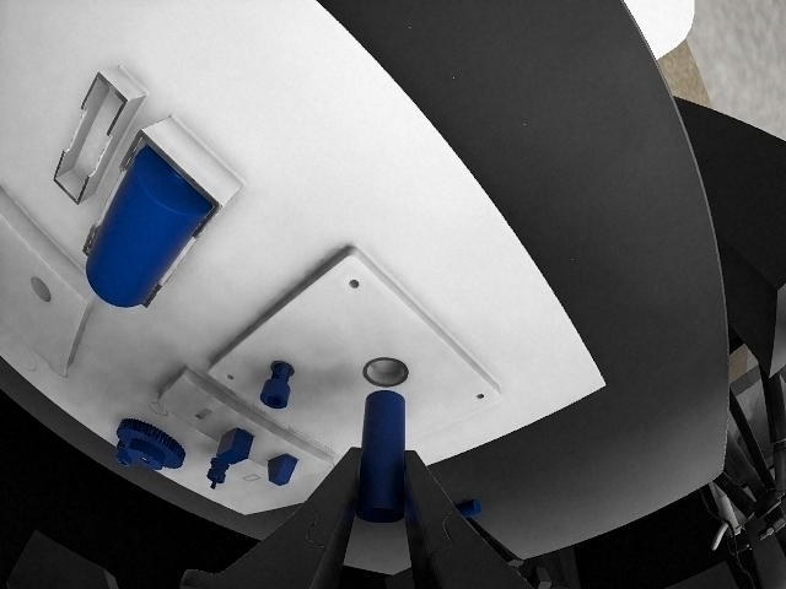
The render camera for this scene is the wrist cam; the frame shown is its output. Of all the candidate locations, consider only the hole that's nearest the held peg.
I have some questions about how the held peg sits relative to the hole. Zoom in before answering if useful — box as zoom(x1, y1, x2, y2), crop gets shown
zoom(240, 280, 530, 570)
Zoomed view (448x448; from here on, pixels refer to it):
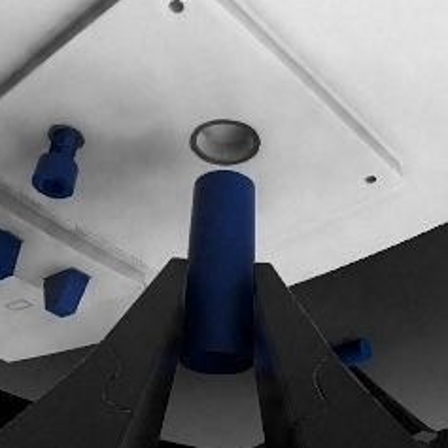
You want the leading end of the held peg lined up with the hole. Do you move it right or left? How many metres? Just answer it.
left, 0.0004 m
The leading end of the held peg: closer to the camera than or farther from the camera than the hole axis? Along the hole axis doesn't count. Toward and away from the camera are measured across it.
closer
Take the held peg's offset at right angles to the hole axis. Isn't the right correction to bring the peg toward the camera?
No
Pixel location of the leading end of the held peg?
[224, 187]
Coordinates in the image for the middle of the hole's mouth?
[225, 143]
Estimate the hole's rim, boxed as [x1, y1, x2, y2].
[196, 123, 253, 161]
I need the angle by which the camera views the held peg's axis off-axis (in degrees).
54°
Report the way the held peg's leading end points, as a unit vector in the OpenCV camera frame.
[0.03, -0.61, 0.79]
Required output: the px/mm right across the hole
3.4
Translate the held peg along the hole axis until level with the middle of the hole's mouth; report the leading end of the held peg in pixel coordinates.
[226, 126]
